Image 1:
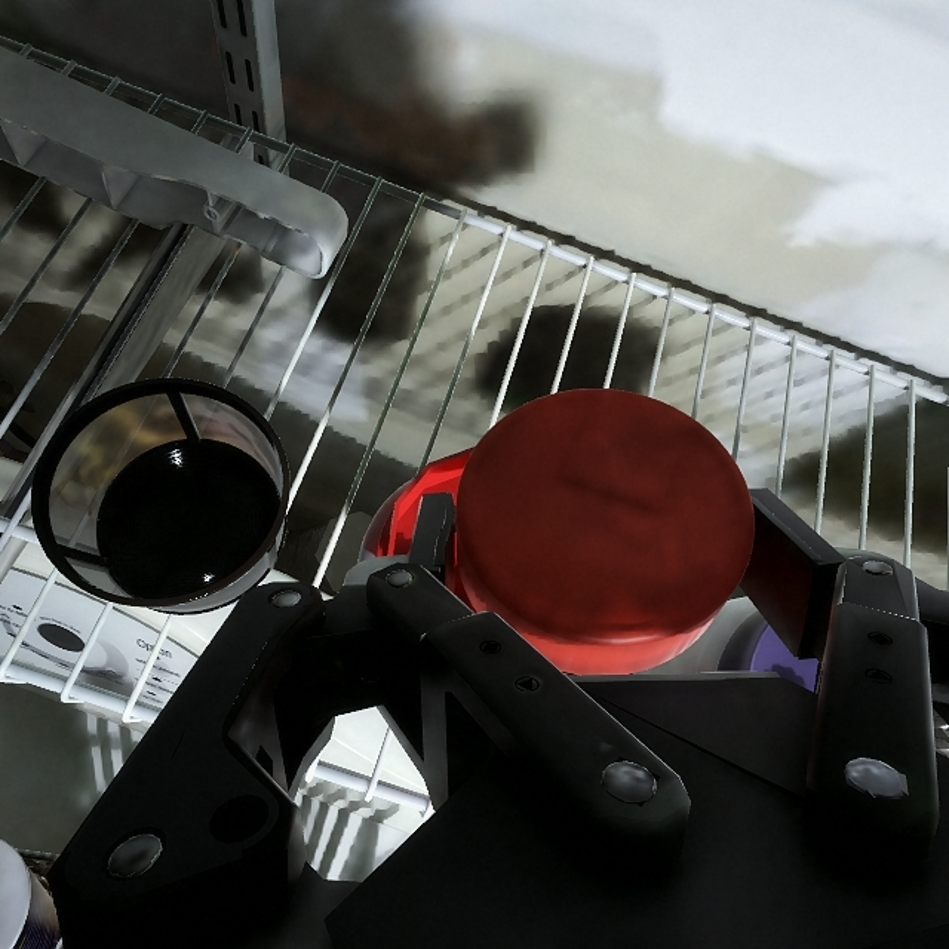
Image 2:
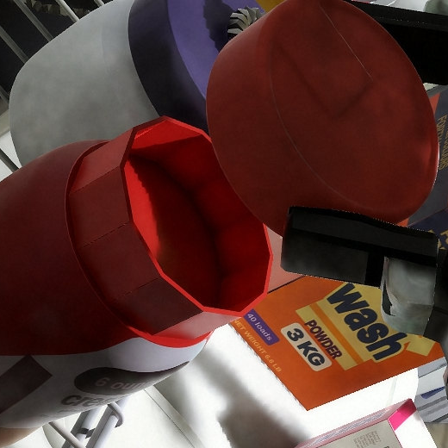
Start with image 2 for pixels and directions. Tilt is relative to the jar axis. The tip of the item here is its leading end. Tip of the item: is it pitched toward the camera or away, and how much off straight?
Away, 16°
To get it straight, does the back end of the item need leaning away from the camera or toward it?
Away from the camera
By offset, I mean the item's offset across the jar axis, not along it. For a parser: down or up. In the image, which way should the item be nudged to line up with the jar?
down
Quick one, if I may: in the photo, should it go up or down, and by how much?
Down, 5.2 mm
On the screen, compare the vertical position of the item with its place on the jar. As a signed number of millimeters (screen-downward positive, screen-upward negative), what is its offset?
-5.2 mm
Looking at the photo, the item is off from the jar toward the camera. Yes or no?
No
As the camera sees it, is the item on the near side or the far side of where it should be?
the far side
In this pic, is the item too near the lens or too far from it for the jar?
Too far
